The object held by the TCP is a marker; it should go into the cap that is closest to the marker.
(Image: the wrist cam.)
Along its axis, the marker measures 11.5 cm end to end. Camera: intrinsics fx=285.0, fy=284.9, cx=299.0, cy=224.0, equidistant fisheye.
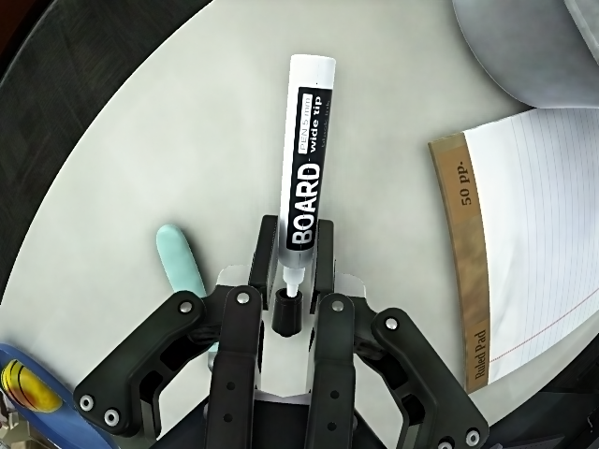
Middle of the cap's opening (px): [289, 294]
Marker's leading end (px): [291, 295]
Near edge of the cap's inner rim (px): [288, 299]
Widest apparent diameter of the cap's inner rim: 20 px
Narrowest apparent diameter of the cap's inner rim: 10 px
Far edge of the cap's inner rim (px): [289, 289]
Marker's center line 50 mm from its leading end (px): [299, 211]
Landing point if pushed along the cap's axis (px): [291, 299]
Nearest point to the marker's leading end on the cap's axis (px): [289, 289]
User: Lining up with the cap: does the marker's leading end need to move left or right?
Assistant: Left
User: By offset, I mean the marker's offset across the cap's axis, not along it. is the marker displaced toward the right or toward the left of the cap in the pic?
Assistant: toward the right
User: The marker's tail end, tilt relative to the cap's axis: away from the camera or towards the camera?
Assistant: Towards
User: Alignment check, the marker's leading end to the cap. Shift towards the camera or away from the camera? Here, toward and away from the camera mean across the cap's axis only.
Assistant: Away
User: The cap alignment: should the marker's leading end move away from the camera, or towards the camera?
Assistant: Away
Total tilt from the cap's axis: 13 degrees
